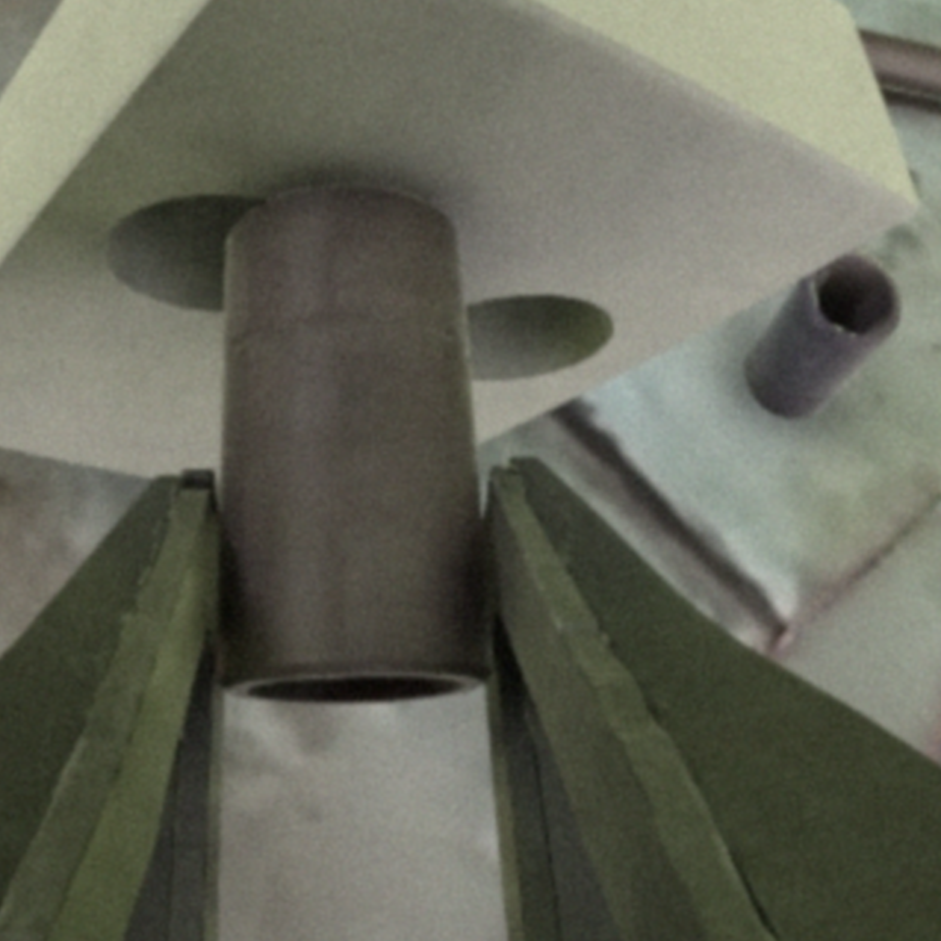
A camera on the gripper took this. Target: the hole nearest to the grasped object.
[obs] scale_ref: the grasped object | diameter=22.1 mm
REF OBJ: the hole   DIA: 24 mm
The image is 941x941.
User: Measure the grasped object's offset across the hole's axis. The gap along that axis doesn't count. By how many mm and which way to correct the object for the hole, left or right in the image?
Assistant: 11.8 mm left

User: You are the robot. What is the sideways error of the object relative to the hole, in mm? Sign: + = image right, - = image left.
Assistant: +11.8 mm

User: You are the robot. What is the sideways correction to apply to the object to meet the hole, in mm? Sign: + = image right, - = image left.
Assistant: -11.8 mm

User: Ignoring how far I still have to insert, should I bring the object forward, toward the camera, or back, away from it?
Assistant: I should bring it back.

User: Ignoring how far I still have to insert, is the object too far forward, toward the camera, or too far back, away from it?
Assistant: It's too far forward.
